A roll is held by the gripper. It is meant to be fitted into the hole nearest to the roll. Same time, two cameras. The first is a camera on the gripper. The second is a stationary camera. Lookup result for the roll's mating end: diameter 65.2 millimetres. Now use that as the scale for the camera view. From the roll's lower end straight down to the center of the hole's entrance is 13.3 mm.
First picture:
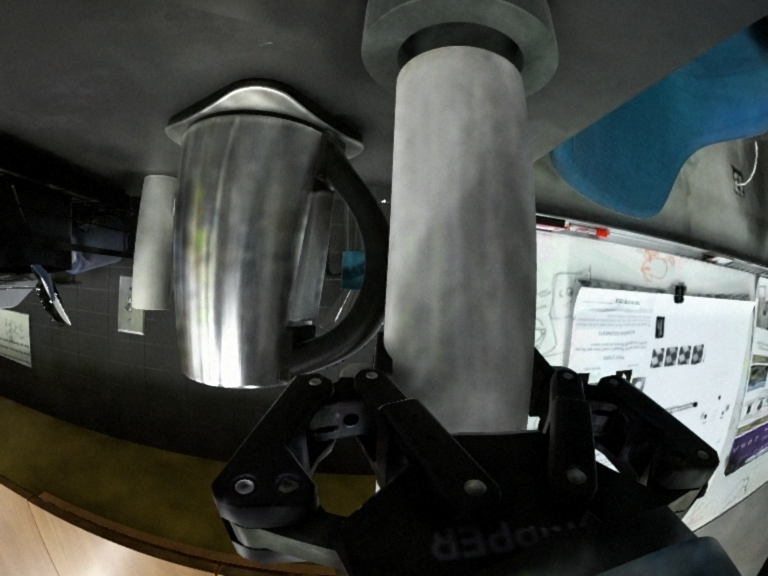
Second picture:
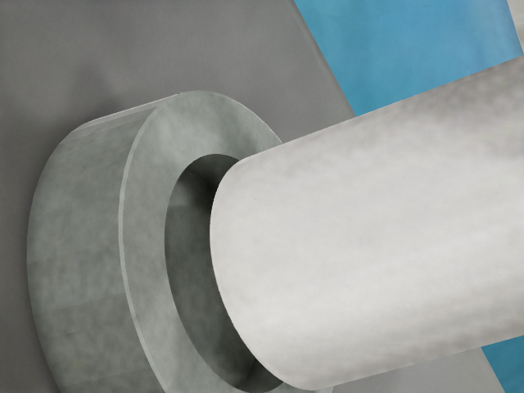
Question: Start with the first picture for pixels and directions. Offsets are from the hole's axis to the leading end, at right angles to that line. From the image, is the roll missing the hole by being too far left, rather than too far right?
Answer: Yes
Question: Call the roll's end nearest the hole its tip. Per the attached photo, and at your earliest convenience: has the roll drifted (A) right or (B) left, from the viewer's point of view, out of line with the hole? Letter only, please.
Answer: B
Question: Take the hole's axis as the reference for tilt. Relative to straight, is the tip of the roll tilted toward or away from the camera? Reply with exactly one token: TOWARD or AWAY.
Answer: AWAY
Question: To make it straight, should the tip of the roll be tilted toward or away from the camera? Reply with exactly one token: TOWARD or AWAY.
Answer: TOWARD
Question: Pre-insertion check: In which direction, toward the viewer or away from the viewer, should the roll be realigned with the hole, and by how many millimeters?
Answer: Toward the viewer, 3.5 mm
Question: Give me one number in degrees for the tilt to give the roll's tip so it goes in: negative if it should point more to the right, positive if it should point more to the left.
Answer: -2°
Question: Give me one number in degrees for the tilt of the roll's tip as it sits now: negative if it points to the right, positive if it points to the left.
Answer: +2°
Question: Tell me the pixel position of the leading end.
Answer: x=459, y=86
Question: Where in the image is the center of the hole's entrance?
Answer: x=460, y=63
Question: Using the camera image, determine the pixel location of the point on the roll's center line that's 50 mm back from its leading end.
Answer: x=462, y=172
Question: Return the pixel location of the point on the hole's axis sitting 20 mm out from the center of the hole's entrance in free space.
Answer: x=461, y=94
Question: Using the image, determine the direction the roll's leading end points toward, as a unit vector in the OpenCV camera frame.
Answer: [0.05, -1.00, 0.08]
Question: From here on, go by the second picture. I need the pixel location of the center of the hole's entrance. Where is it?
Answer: x=239, y=272
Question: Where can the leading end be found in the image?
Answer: x=285, y=272
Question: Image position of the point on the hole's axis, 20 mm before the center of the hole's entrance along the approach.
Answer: x=300, y=258
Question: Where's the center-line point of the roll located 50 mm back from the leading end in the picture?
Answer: x=440, y=221
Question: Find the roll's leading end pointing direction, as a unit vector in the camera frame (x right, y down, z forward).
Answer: [-0.78, 0.28, 0.56]
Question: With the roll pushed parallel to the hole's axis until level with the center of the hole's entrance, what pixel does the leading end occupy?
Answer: x=245, y=282
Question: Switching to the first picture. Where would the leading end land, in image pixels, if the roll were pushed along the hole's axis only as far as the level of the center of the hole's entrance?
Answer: x=459, y=66
